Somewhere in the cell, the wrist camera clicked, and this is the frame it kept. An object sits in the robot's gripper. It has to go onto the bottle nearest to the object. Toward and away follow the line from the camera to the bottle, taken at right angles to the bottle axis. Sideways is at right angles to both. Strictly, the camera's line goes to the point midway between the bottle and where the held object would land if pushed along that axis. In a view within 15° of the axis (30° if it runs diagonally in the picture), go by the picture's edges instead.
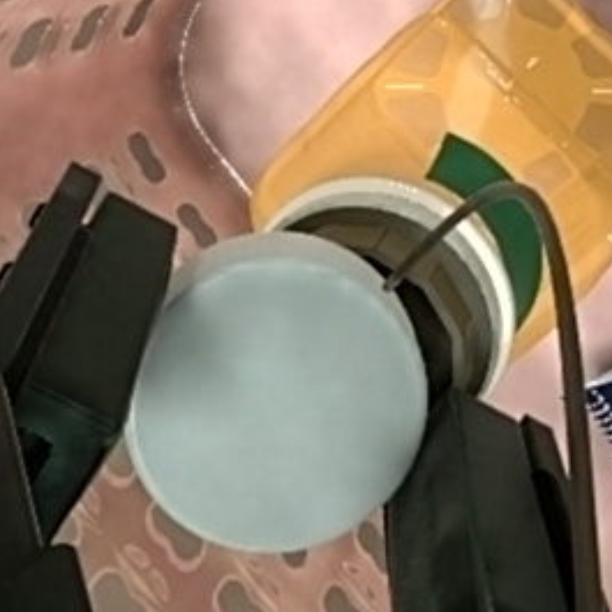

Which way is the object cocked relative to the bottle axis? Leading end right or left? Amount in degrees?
14° left

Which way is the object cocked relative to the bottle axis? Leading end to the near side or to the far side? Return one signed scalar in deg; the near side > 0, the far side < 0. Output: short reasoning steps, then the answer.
Leading end at [272, 374]
10 mm back along its center line: [276, 401]
If it were straight, that would be at [247, 411]
The difference has a component of 20.8 px to the near side
At about 6.81 px/mm, that's 20.8 / 6.81 = 3.1 mm
Its tail end leans asin(3.1 / 10) = 18° that way, so its leading end points to the far side
=> -18

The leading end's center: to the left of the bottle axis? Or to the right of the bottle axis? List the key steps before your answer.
Leading end at [272, 374], bottle at [348, 355]
Gap along the axis ≈ 9.7 mm
Pushed straight on, it lands at [294, 342]
Its miss has a component of 52.1 px left
Scale that way ≈ 7.19 px/mm
Offset = 52.1 / 7.19 = 7.2 mm
=> Left
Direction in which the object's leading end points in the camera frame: [-0.13, -0.09, 0.99]
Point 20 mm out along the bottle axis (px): [305, 428]
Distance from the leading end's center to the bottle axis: 7.8 mm
